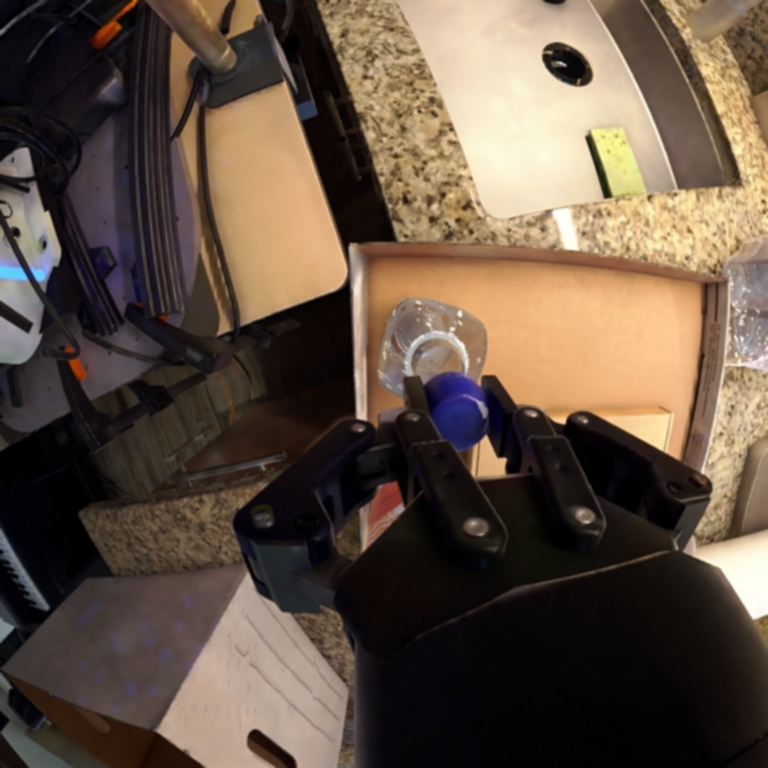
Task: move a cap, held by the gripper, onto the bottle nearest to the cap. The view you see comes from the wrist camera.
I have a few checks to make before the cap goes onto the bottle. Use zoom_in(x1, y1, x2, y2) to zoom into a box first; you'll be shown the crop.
zoom_in(380, 310, 540, 470)
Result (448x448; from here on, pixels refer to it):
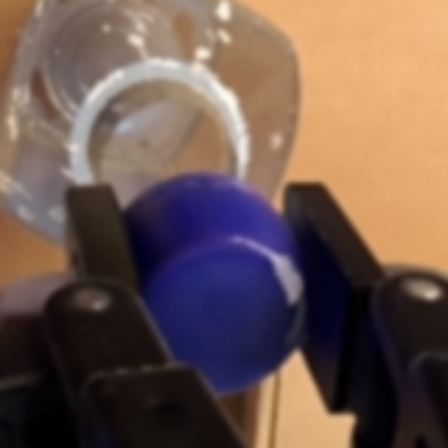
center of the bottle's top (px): (170, 171)
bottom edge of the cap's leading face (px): (186, 328)
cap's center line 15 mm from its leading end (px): (212, 300)
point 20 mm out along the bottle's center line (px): (184, 198)
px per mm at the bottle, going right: 6.0
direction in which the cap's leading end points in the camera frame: [-0.04, -0.45, 0.89]
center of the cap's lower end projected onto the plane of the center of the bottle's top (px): (188, 239)

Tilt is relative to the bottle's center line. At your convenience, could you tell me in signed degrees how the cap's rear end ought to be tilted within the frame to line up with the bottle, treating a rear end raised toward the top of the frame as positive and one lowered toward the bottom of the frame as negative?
+13°

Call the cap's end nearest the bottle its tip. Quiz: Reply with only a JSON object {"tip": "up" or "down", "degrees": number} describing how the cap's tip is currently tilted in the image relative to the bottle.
{"tip": "up", "degrees": 13}

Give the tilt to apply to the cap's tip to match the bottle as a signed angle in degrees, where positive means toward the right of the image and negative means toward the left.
+4°

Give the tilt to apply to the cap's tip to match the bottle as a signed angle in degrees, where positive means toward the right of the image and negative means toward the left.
+4°

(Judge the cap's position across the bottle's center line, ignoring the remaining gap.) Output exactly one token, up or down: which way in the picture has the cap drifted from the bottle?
down

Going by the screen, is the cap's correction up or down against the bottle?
The correction is up on the screen.
